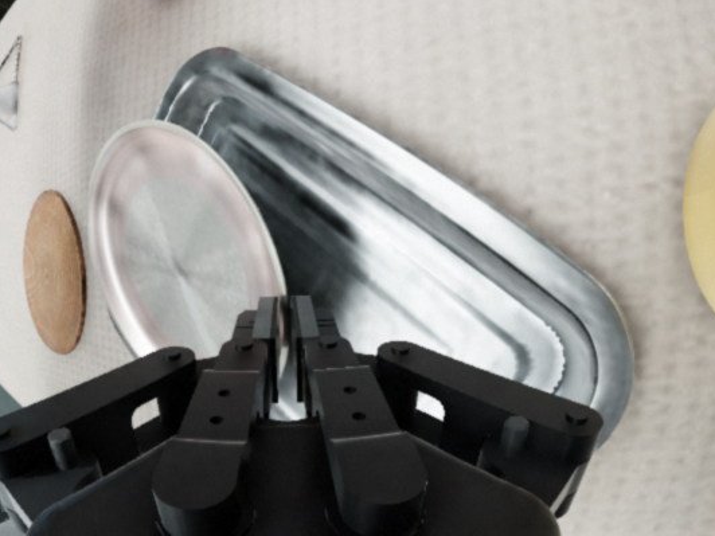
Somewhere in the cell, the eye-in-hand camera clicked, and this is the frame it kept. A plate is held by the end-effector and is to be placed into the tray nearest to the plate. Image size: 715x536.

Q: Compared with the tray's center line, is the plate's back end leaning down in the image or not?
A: yes
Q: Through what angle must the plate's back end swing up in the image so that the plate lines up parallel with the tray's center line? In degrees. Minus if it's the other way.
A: +14
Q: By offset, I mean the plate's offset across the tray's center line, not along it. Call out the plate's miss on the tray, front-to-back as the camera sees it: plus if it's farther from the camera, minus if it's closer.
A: +36.0 mm
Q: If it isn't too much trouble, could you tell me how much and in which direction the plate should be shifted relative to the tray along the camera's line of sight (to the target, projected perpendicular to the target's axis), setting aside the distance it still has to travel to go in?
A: 36.0 mm toward the camera
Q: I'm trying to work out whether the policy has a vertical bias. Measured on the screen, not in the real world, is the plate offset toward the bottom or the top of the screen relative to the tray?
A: Top
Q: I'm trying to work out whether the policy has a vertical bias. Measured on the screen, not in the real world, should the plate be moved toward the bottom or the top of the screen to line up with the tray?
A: Bottom
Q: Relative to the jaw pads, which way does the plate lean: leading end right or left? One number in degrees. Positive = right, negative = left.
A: +37
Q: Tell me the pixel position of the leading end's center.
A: [179, 271]
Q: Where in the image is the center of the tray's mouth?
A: [266, 325]
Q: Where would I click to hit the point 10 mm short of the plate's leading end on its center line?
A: [162, 278]
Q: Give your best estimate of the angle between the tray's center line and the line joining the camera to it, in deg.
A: 42°
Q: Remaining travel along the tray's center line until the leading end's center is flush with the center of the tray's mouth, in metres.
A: 0.0138 m
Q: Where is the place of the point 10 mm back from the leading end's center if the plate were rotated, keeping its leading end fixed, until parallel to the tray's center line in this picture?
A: [162, 272]
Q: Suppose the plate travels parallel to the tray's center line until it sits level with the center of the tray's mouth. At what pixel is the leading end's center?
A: [200, 269]
